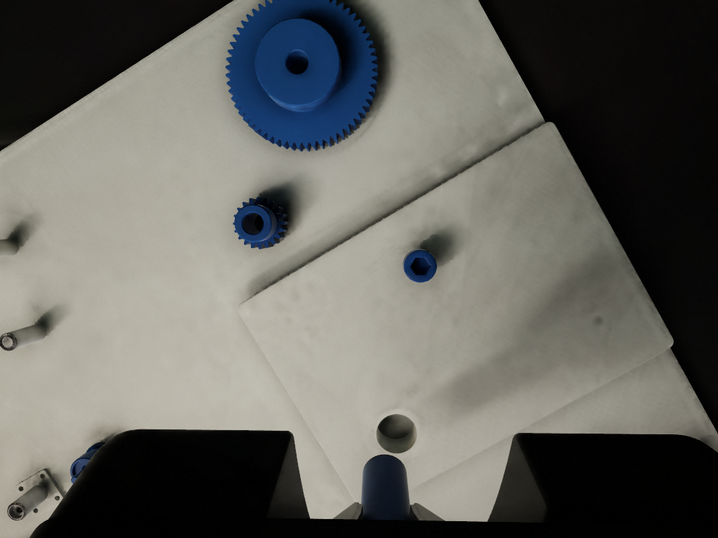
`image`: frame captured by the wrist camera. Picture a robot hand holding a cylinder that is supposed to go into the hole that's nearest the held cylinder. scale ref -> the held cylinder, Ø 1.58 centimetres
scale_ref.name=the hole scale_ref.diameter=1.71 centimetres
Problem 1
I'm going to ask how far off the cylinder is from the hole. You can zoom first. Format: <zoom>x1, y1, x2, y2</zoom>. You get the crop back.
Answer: <zoom>290, 378, 450, 538</zoom>
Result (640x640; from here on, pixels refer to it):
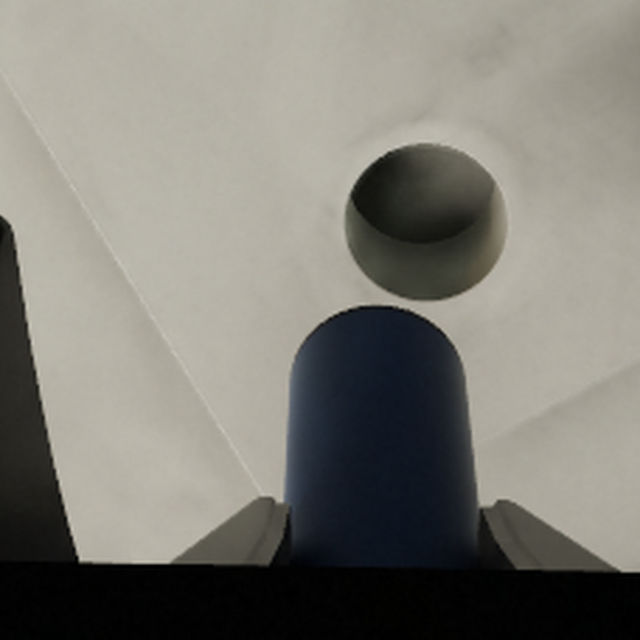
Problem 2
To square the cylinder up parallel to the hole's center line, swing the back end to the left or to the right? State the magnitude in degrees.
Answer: Right, 1°
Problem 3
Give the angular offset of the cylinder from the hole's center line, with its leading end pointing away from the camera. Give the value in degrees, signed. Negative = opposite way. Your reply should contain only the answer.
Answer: -4
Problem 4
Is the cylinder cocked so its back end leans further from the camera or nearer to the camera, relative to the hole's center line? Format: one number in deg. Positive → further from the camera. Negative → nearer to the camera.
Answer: 4
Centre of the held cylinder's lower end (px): (377, 383)
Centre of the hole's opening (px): (426, 222)
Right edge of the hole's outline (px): (508, 217)
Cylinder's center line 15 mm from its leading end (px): (380, 487)
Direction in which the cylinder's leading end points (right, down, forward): [0.04, -0.16, 0.99]
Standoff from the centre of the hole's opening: 33.6 mm
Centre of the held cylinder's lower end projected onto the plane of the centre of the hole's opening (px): (370, 224)
